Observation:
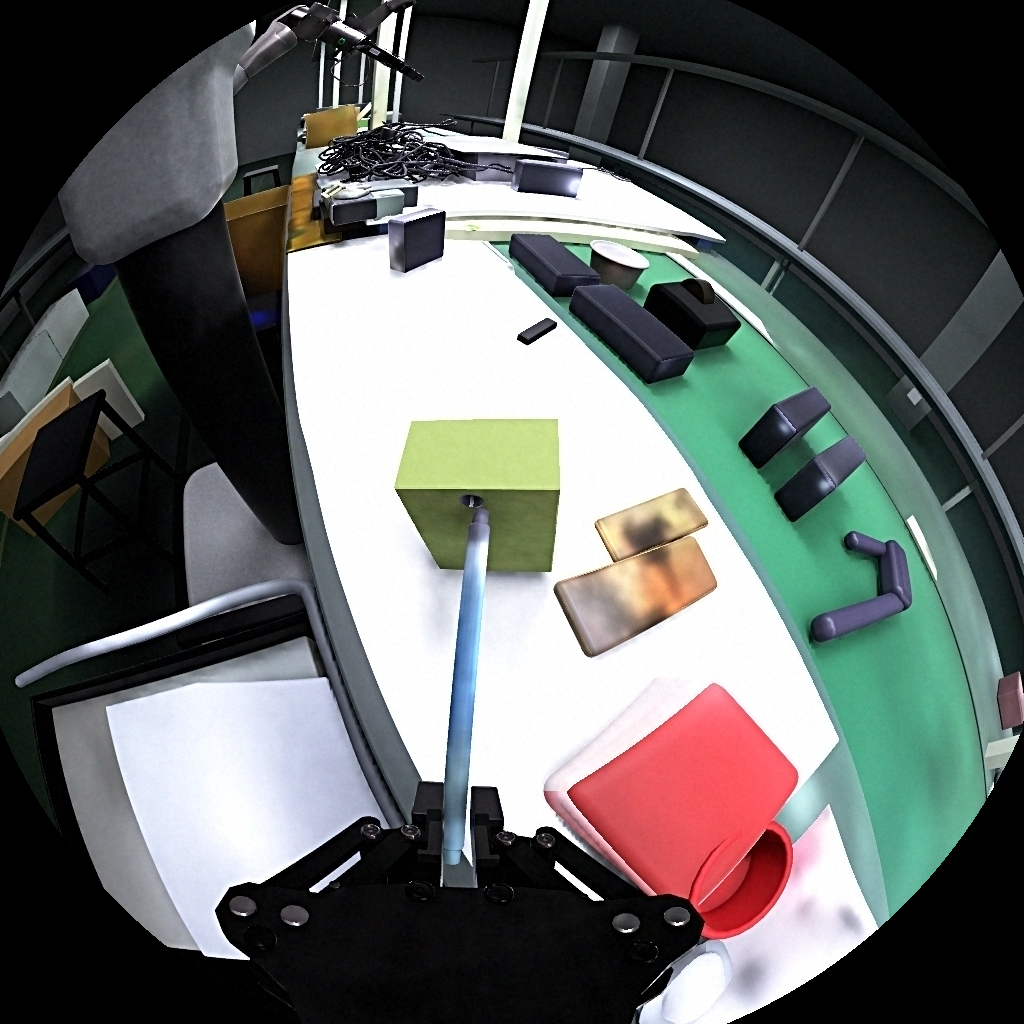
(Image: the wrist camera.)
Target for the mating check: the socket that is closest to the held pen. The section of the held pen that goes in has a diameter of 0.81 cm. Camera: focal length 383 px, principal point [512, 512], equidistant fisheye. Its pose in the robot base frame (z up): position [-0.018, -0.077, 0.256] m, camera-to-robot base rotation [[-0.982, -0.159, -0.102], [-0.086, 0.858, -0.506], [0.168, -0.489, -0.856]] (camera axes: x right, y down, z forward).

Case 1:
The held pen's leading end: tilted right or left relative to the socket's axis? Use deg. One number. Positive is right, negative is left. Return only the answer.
1

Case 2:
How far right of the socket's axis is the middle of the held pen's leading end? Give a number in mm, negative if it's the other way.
4

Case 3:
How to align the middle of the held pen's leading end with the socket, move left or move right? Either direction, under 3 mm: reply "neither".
left

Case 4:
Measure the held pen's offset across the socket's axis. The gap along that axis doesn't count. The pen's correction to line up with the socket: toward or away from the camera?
Toward

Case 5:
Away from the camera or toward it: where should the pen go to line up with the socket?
Toward it

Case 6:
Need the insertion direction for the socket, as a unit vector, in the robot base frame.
[0.04, -1.00, 0.00]

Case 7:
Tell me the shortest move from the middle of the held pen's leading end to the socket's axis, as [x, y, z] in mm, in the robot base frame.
[4.3, 0.2, 1.6]

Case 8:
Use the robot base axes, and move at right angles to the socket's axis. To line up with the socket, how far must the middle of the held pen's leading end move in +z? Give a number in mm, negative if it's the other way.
2

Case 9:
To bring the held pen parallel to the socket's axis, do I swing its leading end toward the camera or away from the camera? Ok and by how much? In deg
away, 4°

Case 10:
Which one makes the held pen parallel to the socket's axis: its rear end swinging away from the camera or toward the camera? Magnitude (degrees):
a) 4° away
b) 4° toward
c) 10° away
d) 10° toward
b

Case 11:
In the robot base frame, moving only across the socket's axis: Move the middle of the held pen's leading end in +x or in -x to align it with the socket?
+x

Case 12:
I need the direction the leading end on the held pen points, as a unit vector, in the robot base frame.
[0.03, -1.00, 0.07]

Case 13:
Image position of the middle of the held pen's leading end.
[481, 511]

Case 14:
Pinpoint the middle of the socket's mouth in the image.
[471, 501]

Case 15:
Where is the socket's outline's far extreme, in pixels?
[471, 506]

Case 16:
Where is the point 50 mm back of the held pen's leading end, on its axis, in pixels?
[467, 641]

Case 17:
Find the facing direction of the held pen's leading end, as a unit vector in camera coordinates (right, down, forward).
[0.07, -0.89, 0.45]

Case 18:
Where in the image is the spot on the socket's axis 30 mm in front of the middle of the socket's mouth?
[463, 573]

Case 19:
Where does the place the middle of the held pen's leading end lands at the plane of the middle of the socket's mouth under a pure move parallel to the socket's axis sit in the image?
[482, 504]
